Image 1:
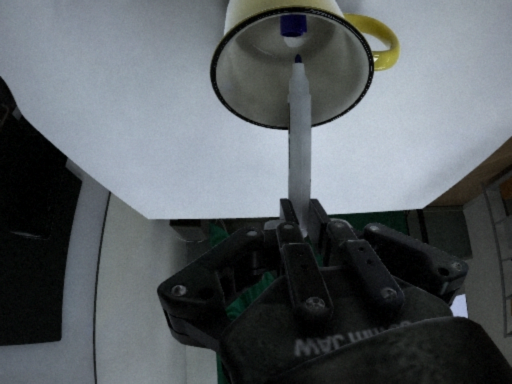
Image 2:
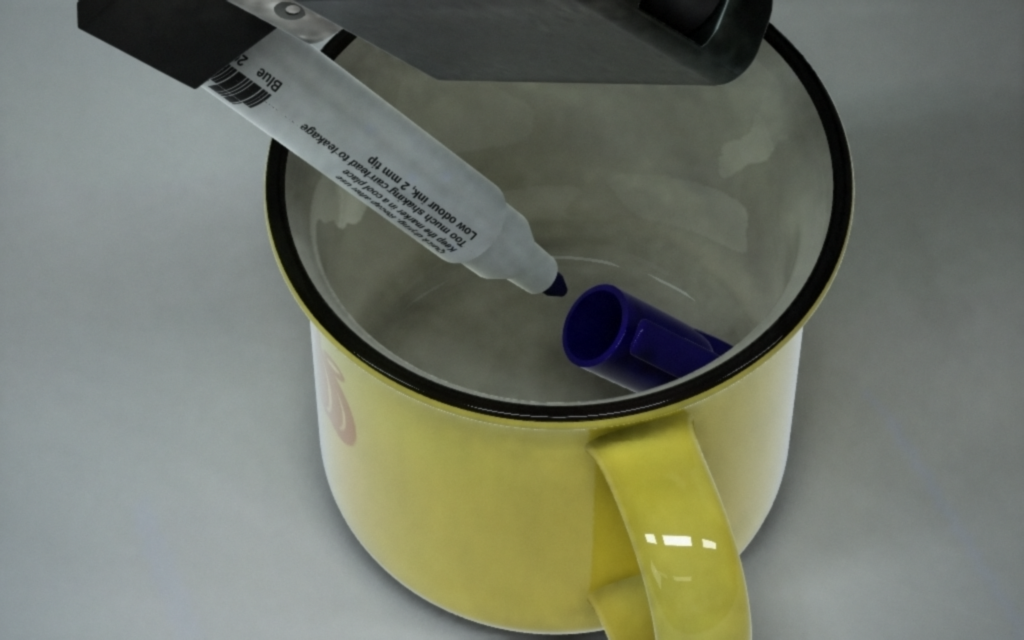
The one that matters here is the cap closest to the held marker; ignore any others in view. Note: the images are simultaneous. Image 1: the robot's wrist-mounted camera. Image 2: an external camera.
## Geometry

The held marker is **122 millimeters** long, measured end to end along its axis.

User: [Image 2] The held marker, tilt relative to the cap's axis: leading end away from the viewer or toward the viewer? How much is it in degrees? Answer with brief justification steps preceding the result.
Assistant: If it were straight, the held marker would be seen about 48° from end-on
It's seen about 43° from end-on
Its tail end leans 48 - 43 = 5° toward the viewer, so its leading end points away from the viewer
=> Away, 5°
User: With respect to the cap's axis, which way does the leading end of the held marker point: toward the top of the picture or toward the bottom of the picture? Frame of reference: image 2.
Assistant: Down
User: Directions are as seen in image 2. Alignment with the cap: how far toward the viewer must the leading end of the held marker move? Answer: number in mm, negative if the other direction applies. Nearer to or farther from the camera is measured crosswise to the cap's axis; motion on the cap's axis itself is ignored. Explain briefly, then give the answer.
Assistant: Image 2: leading end at (564, 292), cap at (594, 325)
Image 1: leading end at (297, 54), cap at (291, 34)
Let g be the gap along the axis, d the offset away from image 2's camera, and s the offset downward in image 2
s ≈ -2.8 mm
In image 2 it looks 7.0 mm out along the axis: 0.73 g + 0.68 d = 7.0
In image 1 it looks 3.7 mm across the axis (right is positive): -0.83 d + 0.56 s = 3.7
Solving: g = 15.5 mm, d = -6.3 mm
=> -6.3
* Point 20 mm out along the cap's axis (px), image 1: (292, 61)
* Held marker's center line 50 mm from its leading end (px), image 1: (299, 127)
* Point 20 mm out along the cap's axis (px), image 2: (517, 287)
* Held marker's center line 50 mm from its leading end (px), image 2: (389, 163)
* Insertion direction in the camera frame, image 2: [0.68, 0.32, 0.66]
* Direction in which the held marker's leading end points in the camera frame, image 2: [0.57, 0.40, 0.72]
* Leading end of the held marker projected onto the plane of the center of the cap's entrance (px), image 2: (623, 321)
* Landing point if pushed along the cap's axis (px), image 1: (297, 32)
